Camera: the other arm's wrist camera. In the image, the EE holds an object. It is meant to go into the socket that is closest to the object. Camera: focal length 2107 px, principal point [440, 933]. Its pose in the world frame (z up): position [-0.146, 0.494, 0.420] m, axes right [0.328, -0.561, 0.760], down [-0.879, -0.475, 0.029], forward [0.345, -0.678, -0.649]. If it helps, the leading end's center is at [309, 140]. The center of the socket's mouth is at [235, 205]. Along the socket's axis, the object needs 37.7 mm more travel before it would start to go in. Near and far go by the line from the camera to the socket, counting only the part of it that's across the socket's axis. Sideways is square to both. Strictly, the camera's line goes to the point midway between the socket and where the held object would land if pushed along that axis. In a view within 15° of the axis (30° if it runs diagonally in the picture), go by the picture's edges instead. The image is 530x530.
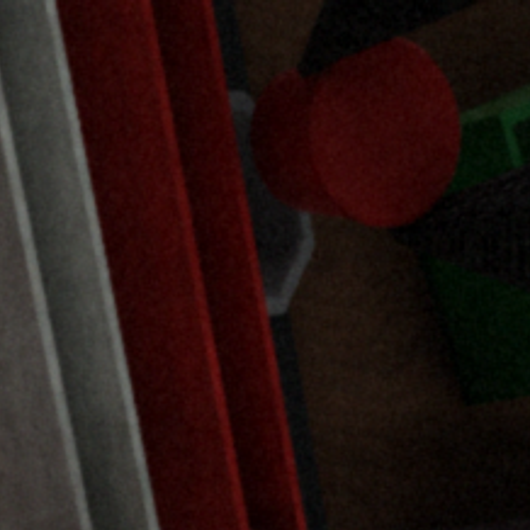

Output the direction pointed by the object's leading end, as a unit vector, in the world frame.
[0.29, -0.10, -0.95]
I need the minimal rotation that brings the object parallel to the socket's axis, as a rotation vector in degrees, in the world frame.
[6, 17, 0]
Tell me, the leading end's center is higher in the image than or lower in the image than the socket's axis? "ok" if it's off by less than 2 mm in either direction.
Higher
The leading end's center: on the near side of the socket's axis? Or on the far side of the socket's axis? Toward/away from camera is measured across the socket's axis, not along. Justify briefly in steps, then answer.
Leading end at [309, 140], socket at [235, 205]
Gap along the axis ≈ 37.7 mm
Pushed straight in, it lands at [198, 173]
Its miss has a component of 26.3 px to the near side
Scale that way ≈ 2.81 px/mm
Offset = 26.3 / 2.81 = 9.4 mm
Answer: Near side
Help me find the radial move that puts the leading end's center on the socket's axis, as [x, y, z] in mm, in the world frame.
[2.0, -13.2, 0.0]
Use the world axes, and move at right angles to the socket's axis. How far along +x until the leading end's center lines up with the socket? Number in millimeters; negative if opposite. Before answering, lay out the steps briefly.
Move toward the bottom of the picture ≈ 9.5 mm, along [-0.59, -0.81, 0.00]
Move to the far side ≈ 9.4 mm, along [0.81, -0.59, 0.00]
x: 9.5 × -0.59 + 9.4 × 0.81 = 2.0 mm
Answer: 2.0
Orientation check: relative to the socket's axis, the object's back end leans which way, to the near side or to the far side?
Near side
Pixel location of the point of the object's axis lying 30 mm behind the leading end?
[379, 132]
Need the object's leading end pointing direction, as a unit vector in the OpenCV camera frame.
[-0.57, -0.24, 0.79]
